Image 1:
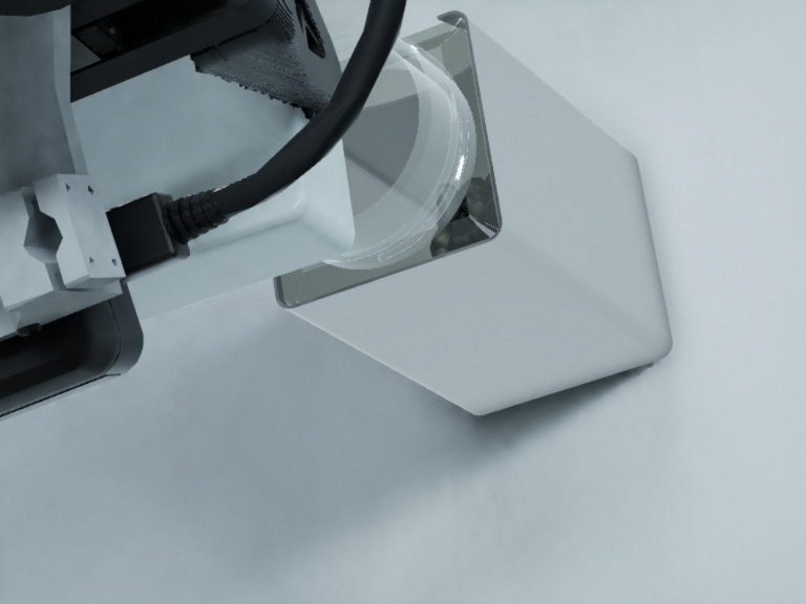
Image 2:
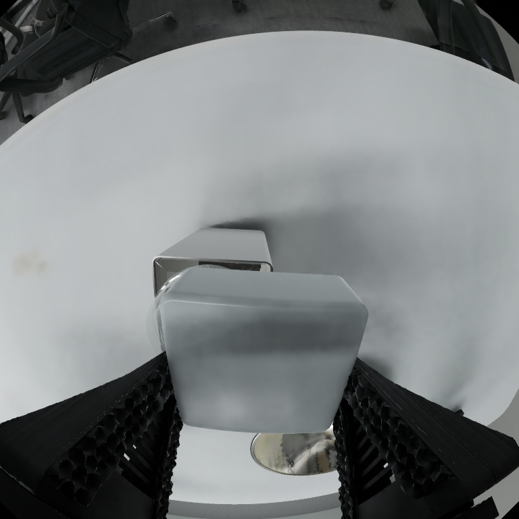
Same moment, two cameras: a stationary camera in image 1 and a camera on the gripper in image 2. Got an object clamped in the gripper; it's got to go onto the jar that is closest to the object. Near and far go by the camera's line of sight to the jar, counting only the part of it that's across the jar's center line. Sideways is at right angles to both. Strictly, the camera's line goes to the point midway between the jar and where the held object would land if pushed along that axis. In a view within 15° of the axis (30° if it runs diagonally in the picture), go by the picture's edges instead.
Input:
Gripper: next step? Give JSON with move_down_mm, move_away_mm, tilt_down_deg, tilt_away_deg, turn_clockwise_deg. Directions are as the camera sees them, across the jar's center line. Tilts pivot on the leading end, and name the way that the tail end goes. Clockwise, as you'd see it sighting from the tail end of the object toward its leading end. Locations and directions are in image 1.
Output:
{"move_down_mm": -20.2, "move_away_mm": -14.0, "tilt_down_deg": 2, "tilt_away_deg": 0, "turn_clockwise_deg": 0}
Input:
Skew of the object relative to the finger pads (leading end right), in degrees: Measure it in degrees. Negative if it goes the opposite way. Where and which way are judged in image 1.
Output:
1
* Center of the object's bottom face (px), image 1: (224,170)
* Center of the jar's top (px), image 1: (327,129)
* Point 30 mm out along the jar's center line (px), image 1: (261,83)
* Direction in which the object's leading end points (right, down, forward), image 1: [0.44, 0.31, 0.85]
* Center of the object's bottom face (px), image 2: (260,341)
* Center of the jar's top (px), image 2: (202,337)
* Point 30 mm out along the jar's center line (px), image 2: (186,386)
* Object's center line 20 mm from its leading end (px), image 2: (260,375)
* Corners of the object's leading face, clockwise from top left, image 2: (182,265), (346,275), (319,392), (193,386)
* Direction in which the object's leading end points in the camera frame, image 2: [0.01, -0.28, 0.96]
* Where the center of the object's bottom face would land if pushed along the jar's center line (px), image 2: (260,334)
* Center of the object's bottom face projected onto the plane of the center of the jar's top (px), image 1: (236,177)
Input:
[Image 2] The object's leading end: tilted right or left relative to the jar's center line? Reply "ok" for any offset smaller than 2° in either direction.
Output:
ok
